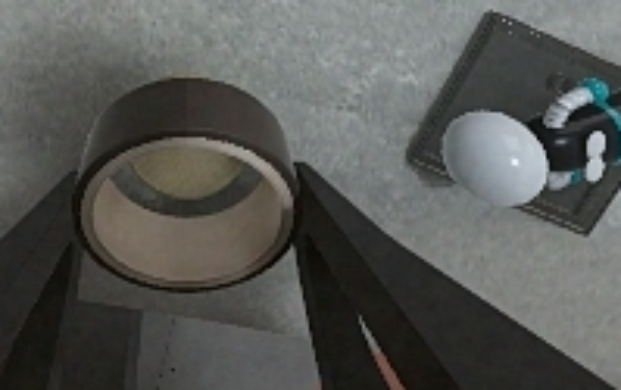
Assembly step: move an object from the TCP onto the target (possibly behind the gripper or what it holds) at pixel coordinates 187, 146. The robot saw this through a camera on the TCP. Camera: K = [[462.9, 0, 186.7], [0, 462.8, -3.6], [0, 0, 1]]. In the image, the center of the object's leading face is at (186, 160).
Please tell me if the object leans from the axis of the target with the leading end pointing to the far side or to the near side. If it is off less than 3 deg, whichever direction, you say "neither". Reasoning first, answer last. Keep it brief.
Leading end at (186, 160)
10 mm back along its center line: (187, 193)
If it were straight, that would be at (187, 184)
The difference has a component of 9.7 px to the far side
At about 4.05 px/mm, that's 9.7 / 4.05 = 2.4 mm
Its rear end leans asin(2.4 / 10) = 14° that way, so its leading end points to the near side
=> near side
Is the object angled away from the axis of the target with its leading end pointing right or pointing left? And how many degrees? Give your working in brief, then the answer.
Leading end at (186, 160)
10 mm back along its center line: (187, 193)
If it were straight, that would be at (187, 184)
The difference has a component of 0.8 px left
At about 4.5 px/mm, that's 0.8 / 4.5 = 0.2 mm
Its rear end leans asin(0.2 / 10) = 1° that way, so its leading end points right
=> 1 deg right
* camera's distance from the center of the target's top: 12.6 cm
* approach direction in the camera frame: [-0.02, -0.19, 0.98]
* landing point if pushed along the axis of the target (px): (186, 144)
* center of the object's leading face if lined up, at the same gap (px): (188, 161)
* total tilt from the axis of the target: 14 deg
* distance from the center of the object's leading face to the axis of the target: 0.6 mm
